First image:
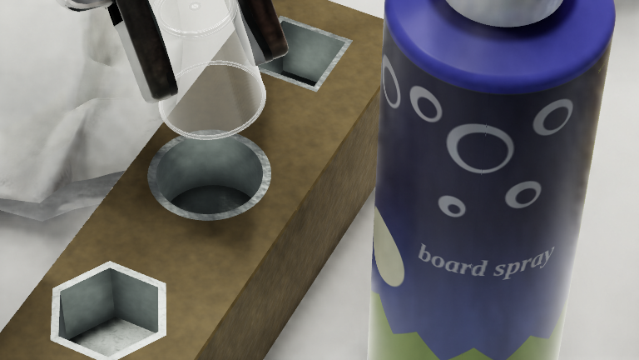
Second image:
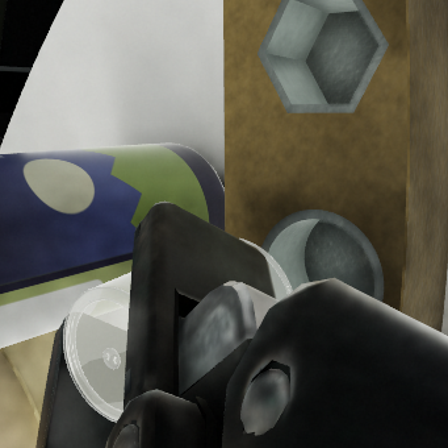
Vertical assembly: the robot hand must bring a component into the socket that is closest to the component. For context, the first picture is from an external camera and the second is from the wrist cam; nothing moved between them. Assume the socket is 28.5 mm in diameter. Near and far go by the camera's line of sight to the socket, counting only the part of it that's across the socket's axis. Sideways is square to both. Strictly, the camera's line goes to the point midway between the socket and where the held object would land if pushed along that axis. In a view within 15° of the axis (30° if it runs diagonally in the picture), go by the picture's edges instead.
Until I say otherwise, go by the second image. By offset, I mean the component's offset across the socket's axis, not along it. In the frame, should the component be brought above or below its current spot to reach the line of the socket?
Below

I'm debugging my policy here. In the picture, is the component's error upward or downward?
Upward

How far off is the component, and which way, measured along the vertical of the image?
2.4 mm toward the top

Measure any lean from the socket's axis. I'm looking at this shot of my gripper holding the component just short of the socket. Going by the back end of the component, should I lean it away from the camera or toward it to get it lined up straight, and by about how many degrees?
Away from the camera, 6°

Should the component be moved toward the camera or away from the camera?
toward the camera
